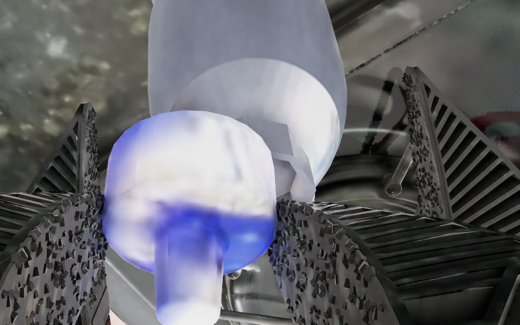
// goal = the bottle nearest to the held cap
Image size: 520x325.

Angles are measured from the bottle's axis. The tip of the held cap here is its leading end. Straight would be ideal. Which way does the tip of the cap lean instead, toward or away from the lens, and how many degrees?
Toward the lens, 16°
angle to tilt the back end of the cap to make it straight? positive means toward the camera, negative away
+16°
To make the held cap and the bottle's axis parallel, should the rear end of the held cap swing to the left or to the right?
Right
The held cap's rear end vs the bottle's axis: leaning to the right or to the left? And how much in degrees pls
2° left
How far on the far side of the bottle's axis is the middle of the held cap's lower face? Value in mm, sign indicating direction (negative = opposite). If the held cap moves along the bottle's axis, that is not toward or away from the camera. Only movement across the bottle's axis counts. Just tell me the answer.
-14
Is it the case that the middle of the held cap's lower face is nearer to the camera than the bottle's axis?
Yes
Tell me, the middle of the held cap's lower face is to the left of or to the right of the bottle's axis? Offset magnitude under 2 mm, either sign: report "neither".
Left
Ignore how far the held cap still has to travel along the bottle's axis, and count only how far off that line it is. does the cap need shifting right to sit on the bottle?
yes
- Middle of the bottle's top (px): x=254, y=198
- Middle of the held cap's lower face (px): x=191, y=166
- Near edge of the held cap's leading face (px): x=183, y=108
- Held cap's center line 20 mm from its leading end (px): x=189, y=258
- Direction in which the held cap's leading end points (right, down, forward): [0.00, -0.75, 0.66]
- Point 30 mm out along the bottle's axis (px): x=267, y=303
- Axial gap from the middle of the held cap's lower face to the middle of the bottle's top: 8 mm
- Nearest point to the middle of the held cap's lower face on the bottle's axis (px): x=257, y=223
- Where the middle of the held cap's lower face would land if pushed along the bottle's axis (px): x=191, y=144
